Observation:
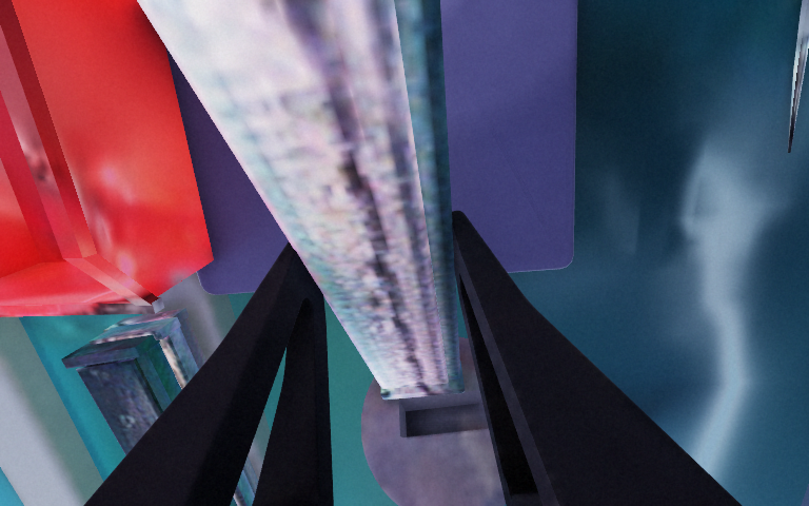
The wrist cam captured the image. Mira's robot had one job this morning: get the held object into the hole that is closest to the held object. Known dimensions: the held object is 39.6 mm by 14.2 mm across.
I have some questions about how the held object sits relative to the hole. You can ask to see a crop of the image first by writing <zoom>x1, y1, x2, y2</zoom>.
<zoom>180, 106, 580, 506</zoom>
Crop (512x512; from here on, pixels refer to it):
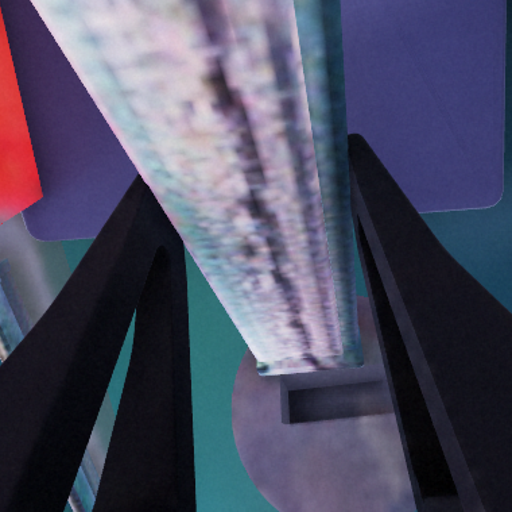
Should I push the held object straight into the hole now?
Not yet. Swing the held object's tail end 3° away from the camera, pivoting on its leading end. Move the held object 5 mm right and 17 mm toward the camera. Then slide it straight in.
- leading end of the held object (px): (310, 353)
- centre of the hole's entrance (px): (337, 393)
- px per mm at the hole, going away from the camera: 3.0
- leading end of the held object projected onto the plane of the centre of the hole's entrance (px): (310, 354)
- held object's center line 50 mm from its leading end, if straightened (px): (286, 289)
